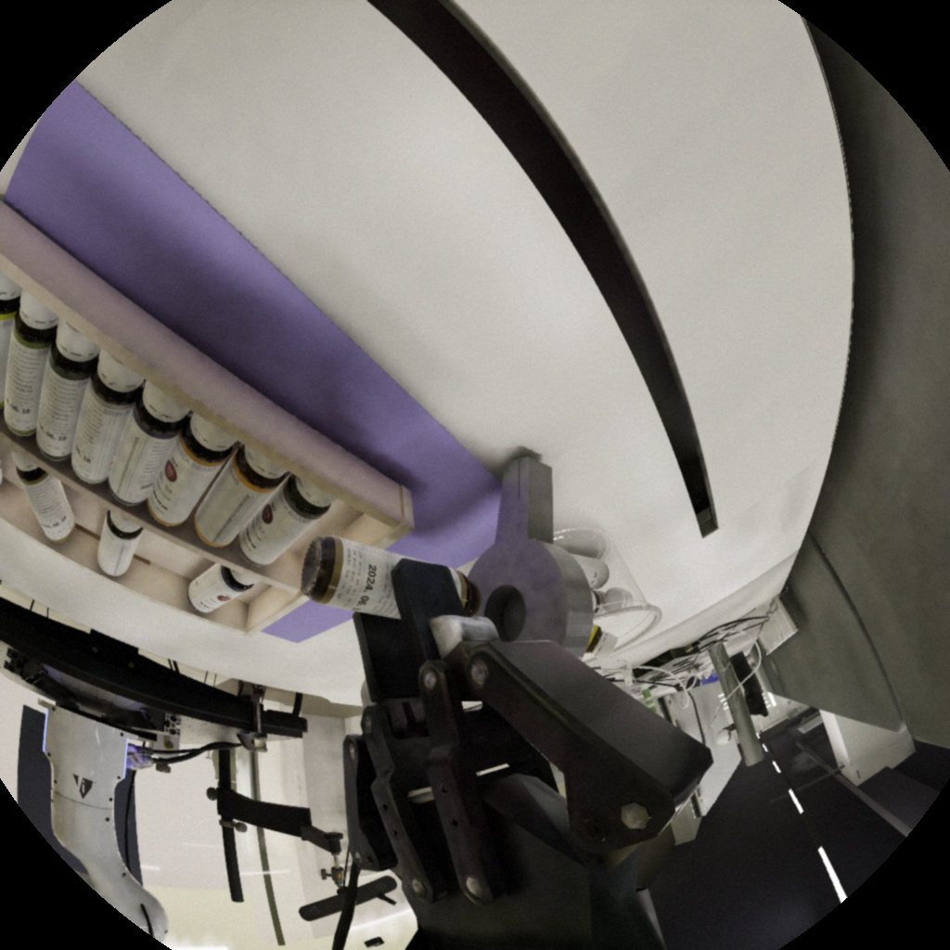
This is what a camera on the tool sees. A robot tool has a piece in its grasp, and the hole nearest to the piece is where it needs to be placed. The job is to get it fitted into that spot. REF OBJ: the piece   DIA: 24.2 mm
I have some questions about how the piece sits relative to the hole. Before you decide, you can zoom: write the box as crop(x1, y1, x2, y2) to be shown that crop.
crop(200, 450, 540, 790)
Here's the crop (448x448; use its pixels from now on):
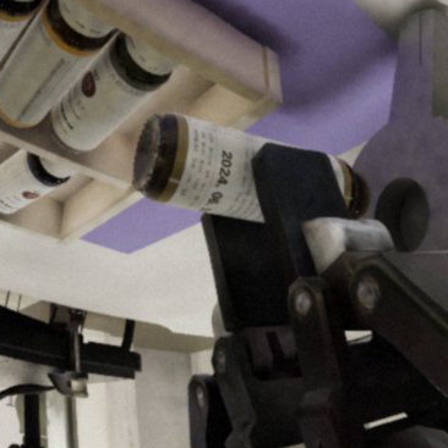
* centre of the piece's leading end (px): [352, 198]
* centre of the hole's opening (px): [400, 217]
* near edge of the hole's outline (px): [428, 220]
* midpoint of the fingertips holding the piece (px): [258, 186]
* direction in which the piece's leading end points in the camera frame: [0.74, 0.33, 0.58]
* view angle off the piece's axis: 49.8°
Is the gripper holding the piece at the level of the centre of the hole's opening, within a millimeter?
no
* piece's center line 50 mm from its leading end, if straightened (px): [208, 173]
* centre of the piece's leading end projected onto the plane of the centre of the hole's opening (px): [393, 203]
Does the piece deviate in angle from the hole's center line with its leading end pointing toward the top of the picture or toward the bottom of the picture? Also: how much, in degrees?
down, 1.6°
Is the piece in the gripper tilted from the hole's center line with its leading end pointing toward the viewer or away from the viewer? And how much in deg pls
away, 4.2°
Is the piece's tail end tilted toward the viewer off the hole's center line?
yes
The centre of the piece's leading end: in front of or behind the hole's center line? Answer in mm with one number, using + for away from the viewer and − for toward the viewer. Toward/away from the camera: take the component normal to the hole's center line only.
+4
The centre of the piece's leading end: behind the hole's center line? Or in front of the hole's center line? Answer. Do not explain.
behind
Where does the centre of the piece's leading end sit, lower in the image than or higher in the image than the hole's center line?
higher
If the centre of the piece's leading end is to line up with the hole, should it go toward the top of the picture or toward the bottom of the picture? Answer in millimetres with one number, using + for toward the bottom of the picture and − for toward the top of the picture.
+5
